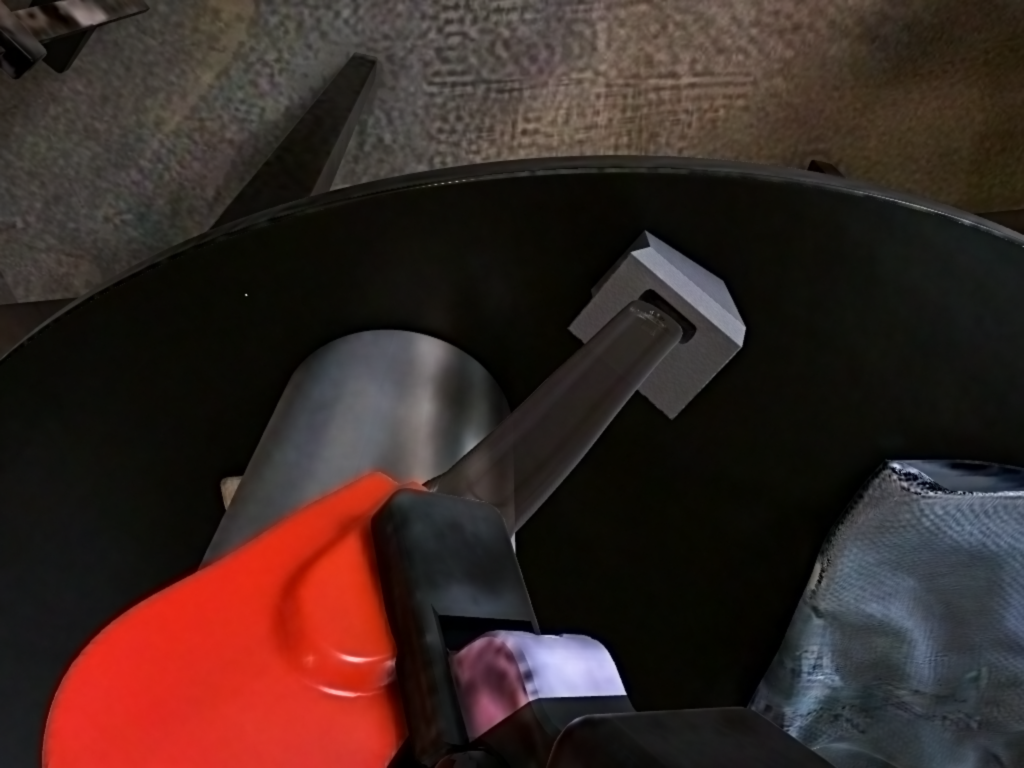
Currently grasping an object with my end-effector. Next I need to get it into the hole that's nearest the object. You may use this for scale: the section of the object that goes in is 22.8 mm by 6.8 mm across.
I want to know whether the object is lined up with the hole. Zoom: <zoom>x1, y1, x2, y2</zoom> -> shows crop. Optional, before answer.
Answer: <zoom>570, 260, 700, 390</zoom>
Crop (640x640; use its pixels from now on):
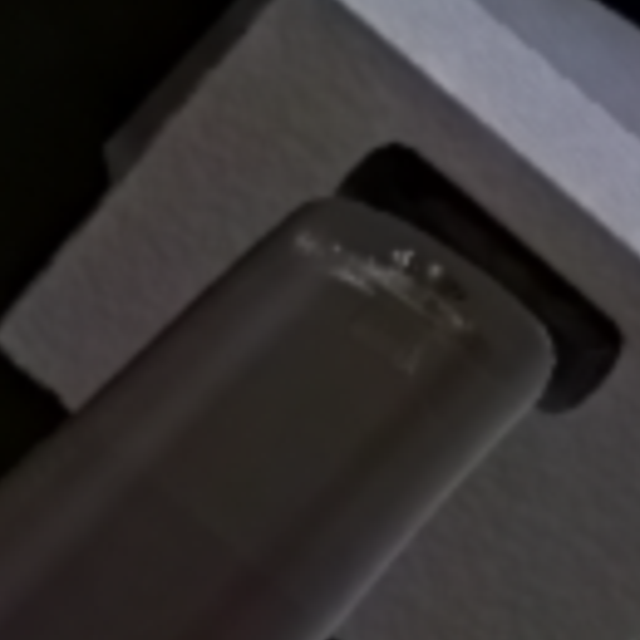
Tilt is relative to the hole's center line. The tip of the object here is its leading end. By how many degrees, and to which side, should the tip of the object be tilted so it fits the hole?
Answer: 4° to the left
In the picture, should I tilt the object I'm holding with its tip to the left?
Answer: Yes
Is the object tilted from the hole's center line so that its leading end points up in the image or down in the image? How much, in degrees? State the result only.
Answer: Up, 5°
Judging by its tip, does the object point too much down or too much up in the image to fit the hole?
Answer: up
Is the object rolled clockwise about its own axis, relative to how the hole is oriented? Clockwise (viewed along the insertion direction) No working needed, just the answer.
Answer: No
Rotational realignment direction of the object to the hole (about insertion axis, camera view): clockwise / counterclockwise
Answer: clockwise
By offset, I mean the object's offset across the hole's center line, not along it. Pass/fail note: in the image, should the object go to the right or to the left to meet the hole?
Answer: To the right
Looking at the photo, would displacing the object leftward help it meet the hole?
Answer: No
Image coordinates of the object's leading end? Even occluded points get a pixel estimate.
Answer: (438, 283)
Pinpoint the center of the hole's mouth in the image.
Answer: (473, 279)
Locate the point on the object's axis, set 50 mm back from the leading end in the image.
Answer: (277, 443)
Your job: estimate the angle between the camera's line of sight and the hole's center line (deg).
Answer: 10°
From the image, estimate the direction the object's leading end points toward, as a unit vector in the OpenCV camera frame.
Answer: [0.38, -0.28, 0.88]
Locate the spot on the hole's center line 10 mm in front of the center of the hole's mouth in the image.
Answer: (456, 296)
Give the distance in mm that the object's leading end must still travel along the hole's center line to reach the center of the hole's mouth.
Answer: Can't tell exactly when looking along the axis: roughly 0 to 8 mm. A side view would help.
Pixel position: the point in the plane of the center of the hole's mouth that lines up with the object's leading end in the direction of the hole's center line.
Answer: (443, 278)
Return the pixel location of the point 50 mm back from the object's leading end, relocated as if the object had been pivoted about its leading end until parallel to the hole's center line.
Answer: (329, 385)
